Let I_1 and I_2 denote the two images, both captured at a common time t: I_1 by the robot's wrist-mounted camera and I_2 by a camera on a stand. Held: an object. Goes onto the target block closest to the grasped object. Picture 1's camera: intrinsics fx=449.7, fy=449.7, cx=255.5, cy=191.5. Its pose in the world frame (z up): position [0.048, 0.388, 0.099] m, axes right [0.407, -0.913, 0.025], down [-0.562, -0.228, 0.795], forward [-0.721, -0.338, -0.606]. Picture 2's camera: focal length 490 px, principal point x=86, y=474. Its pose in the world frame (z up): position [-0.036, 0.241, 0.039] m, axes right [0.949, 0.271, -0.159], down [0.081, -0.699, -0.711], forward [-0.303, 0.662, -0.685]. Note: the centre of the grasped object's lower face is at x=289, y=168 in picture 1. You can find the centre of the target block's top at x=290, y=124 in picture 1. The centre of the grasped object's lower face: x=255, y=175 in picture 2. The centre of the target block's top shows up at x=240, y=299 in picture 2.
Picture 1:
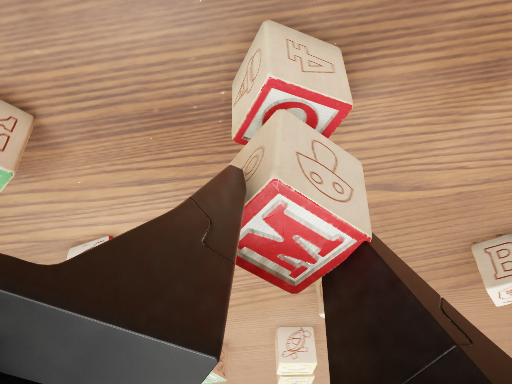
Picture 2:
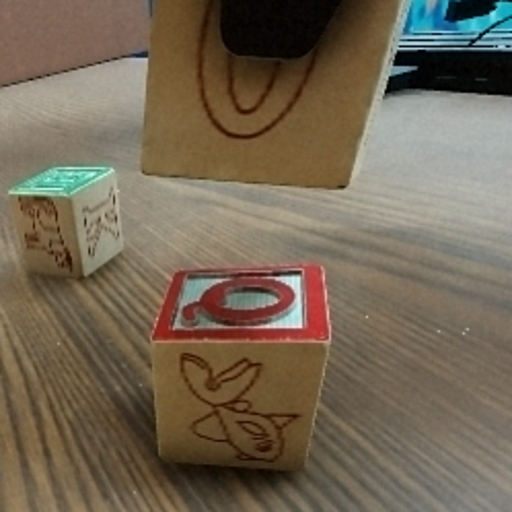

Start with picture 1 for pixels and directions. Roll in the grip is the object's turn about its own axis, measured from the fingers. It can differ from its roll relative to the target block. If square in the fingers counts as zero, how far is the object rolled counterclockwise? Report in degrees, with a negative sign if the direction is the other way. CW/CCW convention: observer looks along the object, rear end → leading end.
-10
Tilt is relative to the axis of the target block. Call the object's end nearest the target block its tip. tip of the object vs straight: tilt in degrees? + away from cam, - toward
+12°
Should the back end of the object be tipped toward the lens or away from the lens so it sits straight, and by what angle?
Away from the lens, 12°
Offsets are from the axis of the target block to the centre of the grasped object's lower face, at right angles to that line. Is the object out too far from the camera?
No
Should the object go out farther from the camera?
Yes
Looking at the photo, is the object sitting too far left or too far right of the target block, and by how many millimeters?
Too far left, 1.5 mm
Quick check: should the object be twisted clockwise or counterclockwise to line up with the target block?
counterclockwise
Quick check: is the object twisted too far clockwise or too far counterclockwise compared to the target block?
clockwise
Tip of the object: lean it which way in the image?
Left
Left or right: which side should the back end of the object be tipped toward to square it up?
Right
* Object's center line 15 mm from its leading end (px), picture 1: x=287, y=202
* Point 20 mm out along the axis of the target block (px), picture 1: x=295, y=172
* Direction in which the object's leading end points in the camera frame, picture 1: [0.09, -0.65, 0.75]
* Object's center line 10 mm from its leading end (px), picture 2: x=270, y=98
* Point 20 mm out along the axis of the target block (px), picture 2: x=248, y=180
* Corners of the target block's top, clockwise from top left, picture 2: x=173, y=269, x=324, y=262, x=333, y=340, x=147, y=340
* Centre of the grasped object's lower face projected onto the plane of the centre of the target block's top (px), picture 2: x=247, y=293
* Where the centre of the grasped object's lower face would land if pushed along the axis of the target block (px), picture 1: x=285, y=120
